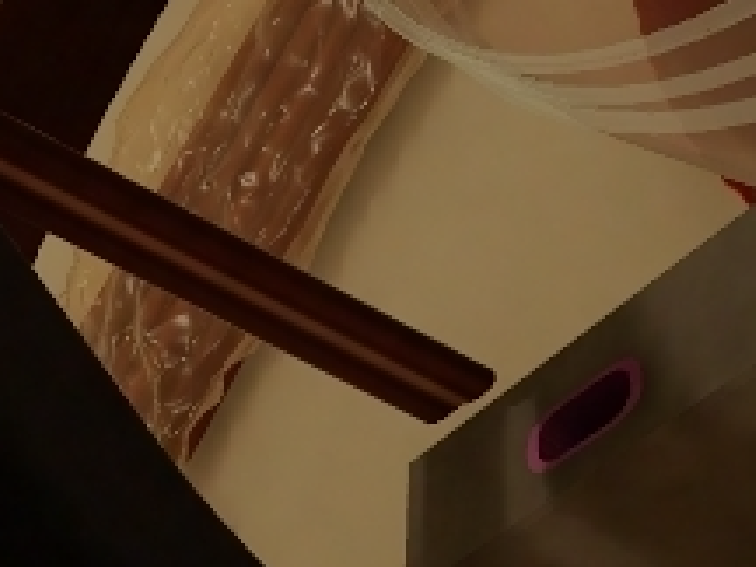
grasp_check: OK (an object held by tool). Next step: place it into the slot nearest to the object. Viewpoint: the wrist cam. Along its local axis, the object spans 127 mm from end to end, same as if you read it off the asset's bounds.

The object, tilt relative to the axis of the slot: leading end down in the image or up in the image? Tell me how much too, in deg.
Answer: Up, 1 deg
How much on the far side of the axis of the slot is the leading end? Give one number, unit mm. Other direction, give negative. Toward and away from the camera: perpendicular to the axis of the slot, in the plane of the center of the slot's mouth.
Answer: 6.6
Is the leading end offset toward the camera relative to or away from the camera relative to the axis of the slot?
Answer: Away
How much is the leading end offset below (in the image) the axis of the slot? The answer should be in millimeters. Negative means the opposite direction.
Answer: 2.6
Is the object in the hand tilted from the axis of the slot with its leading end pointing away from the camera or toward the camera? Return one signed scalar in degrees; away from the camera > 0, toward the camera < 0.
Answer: 11
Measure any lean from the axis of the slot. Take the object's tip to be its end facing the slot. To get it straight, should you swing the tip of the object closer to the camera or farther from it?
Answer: closer
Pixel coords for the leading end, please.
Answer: (459, 396)
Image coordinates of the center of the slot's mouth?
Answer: (582, 415)
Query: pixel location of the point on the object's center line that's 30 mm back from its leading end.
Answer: (60, 191)
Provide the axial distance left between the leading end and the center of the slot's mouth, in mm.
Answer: 3.7 mm
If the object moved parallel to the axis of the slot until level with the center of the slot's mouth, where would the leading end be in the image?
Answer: (510, 424)
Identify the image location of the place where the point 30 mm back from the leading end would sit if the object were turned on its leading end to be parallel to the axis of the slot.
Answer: (40, 165)
